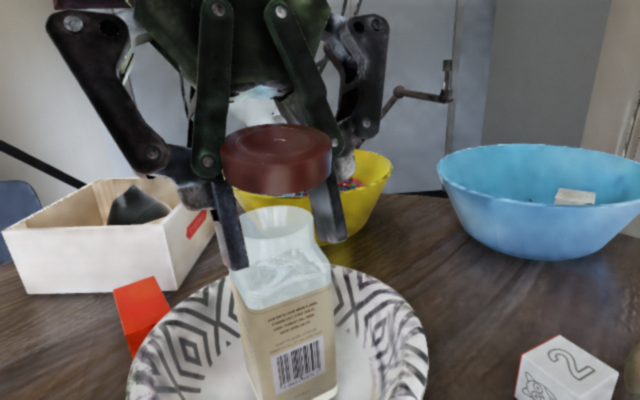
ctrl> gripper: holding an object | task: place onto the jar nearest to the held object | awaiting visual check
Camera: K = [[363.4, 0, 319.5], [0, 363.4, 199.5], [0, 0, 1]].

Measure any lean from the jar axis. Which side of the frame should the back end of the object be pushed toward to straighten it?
Left
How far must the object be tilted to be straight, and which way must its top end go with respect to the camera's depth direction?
9 degrees, top end away from the camera
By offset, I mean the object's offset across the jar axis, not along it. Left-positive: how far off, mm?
-5.1 mm
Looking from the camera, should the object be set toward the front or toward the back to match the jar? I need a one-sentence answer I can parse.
It should be set toward the back.
